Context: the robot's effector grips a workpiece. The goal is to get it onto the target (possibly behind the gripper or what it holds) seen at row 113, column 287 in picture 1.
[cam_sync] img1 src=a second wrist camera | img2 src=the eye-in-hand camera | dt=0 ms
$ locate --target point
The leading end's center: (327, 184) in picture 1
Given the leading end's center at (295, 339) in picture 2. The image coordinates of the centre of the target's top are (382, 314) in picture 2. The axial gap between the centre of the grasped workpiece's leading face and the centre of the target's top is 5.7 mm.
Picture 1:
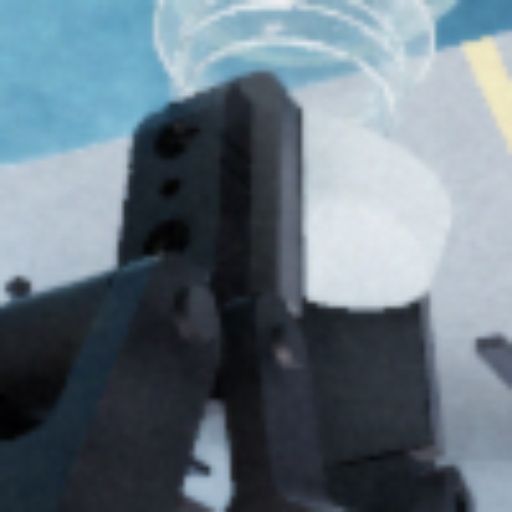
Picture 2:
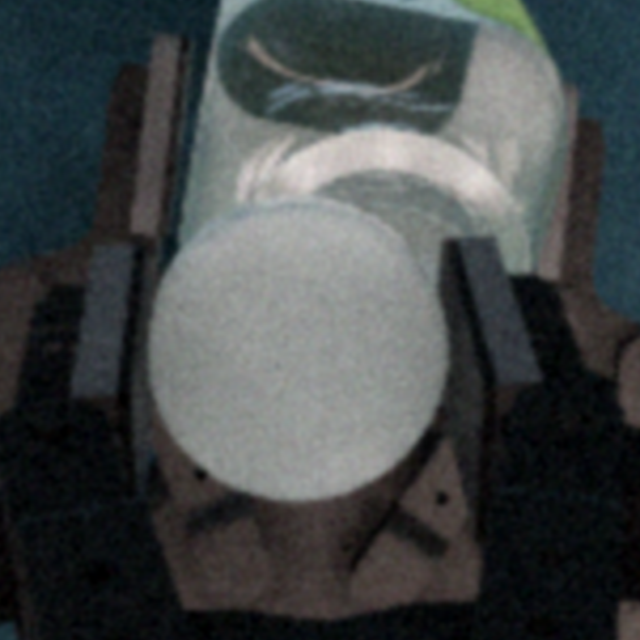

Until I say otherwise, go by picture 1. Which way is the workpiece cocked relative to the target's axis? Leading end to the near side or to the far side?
near side
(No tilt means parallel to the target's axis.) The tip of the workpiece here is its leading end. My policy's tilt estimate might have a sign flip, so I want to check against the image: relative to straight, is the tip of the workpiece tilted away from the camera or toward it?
The tip is tilted toward the camera.
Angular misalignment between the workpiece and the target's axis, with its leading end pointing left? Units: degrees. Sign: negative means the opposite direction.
-15
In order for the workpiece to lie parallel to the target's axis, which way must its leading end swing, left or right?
left
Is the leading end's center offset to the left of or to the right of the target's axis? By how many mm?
6.7 mm right
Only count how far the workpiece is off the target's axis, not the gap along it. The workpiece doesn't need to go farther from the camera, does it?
No, it doesn't.
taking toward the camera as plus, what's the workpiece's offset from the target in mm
-9.8 mm
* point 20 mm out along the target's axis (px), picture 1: (277, 229)
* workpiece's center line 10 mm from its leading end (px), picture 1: (307, 240)
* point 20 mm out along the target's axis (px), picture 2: (388, 381)
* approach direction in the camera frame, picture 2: [-0.02, -0.38, 0.93]
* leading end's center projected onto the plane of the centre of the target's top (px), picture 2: (296, 321)
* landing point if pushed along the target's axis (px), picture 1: (329, 154)
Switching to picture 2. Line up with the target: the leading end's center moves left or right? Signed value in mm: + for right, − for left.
11.9
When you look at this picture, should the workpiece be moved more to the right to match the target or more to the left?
right
